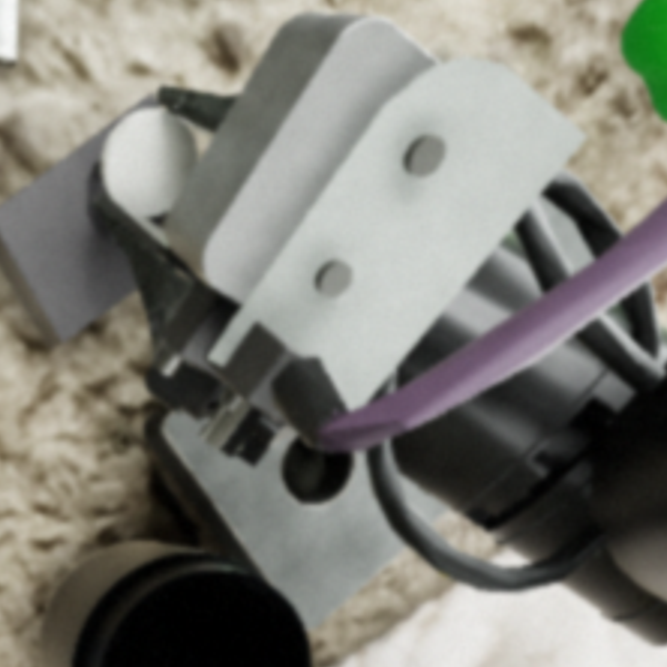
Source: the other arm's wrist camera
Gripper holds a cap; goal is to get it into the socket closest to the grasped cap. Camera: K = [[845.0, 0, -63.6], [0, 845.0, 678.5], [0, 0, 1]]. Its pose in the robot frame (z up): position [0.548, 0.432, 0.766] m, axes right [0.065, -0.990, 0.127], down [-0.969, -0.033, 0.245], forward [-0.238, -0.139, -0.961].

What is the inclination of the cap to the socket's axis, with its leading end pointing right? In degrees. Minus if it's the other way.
10
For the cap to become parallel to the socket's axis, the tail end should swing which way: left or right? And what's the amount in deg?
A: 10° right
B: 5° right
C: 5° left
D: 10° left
A
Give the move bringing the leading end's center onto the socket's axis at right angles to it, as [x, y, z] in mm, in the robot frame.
[-7.3, -0.2, 0.0]
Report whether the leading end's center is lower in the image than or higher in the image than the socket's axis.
higher
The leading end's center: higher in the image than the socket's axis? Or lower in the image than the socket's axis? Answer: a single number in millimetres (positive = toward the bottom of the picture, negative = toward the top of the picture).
-7.3
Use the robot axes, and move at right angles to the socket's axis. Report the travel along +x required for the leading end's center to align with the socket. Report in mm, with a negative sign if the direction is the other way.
-7.3
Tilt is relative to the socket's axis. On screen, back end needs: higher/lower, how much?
Higher, 22°
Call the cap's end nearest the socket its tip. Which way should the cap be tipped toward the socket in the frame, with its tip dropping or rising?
dropping
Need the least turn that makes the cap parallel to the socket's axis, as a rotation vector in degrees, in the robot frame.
[9, 23, 0]
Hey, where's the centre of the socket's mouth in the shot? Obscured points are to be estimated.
[130, 196]
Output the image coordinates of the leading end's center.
[145, 161]
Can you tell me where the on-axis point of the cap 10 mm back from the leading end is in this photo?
[149, 164]
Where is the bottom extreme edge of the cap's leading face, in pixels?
[140, 211]
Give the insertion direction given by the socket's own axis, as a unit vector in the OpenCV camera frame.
[-0.13, -0.24, 0.96]
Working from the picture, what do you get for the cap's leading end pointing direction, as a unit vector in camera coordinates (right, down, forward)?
[0.06, -0.59, 0.80]
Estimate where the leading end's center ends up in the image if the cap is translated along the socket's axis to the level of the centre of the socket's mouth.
[132, 173]
